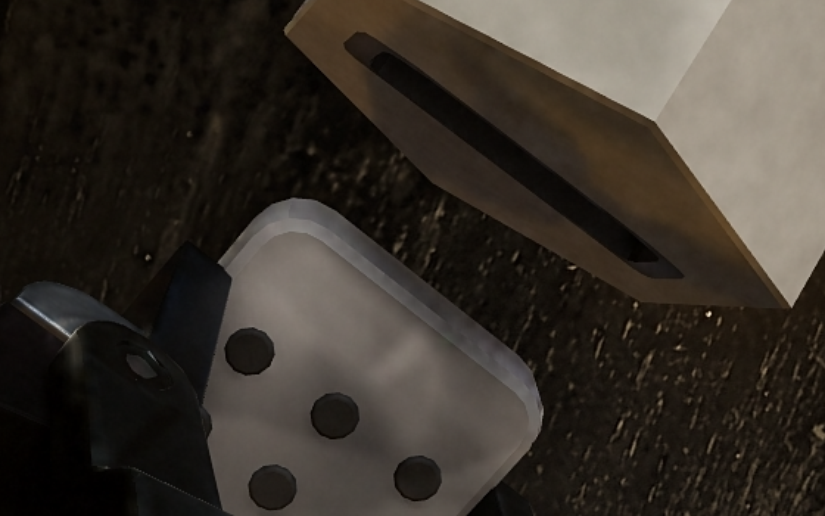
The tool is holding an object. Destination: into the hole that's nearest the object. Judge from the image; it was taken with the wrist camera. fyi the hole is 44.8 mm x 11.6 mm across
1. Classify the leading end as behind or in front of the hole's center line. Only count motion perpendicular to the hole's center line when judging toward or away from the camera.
In front

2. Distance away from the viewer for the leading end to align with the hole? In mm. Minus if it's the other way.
1.9

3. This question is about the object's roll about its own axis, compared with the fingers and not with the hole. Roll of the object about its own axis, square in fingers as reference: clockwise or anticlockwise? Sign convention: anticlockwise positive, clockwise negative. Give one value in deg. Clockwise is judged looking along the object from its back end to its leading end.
4

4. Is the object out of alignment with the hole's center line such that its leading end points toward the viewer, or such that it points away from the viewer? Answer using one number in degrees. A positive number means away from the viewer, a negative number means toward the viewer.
-21

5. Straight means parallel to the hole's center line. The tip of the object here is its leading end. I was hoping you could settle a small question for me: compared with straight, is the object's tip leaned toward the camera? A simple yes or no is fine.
Yes

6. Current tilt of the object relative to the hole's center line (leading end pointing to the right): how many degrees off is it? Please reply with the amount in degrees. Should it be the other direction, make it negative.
7

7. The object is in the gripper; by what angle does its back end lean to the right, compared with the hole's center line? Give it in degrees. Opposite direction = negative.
-7
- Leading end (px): (429, 291)
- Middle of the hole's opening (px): (515, 161)
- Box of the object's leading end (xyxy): [304, 186, 551, 399]
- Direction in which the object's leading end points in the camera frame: [0.64, -0.75, -0.13]
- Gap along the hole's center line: 20.4 mm
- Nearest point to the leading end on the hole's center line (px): (428, 293)
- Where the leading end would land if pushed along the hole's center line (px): (517, 157)
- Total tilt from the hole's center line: 22°
